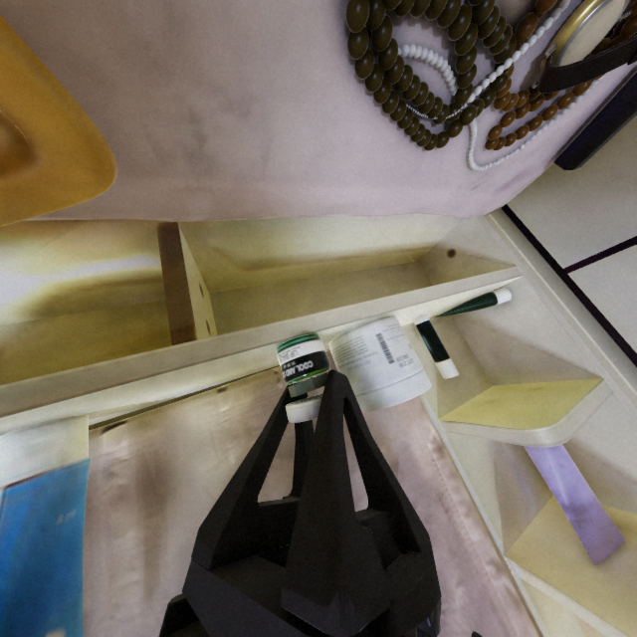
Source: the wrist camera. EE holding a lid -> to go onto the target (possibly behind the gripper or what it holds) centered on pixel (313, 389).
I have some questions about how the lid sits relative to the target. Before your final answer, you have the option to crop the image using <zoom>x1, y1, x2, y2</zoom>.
<zoom>260, 350, 360, 450</zoom>
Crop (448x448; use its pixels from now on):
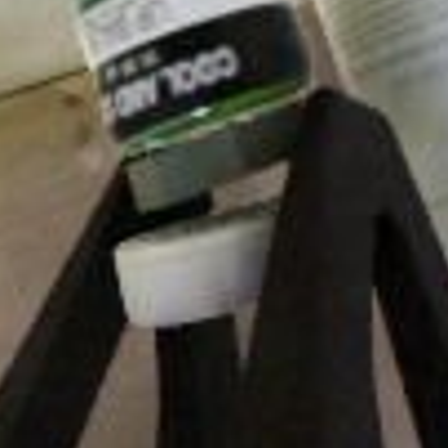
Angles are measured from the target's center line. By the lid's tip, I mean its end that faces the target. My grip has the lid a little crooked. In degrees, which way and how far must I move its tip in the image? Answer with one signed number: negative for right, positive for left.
5°
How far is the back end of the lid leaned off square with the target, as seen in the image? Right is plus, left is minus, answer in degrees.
-5°
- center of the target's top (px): (238, 175)
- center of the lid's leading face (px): (235, 212)
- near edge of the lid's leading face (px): (237, 221)
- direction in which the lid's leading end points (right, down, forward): [-0.25, -0.92, 0.31]
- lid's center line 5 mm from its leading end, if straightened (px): (247, 251)
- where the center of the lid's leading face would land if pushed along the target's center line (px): (225, 180)
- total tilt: 5 deg
